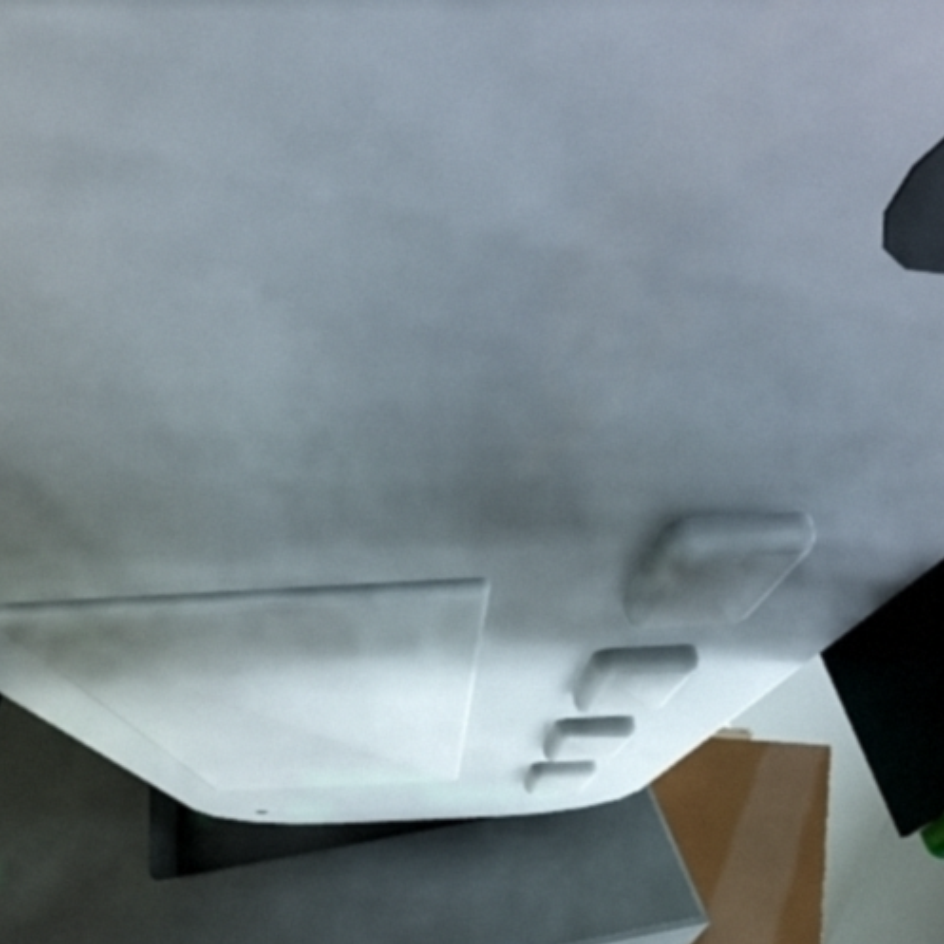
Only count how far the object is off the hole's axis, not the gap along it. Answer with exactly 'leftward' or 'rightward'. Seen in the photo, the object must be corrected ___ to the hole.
leftward
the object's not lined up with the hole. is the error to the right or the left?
to the right
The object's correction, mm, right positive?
-16 mm
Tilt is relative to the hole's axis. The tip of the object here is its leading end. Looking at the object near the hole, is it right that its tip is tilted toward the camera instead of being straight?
No
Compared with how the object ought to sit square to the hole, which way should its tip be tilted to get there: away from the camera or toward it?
Toward it
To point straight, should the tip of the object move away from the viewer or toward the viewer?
toward
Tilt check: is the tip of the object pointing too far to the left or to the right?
right
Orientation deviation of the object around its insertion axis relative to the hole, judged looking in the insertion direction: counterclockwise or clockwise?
clockwise
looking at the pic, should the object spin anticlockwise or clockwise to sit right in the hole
anticlockwise
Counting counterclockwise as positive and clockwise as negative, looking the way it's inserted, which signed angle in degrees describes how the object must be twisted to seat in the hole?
9.1°
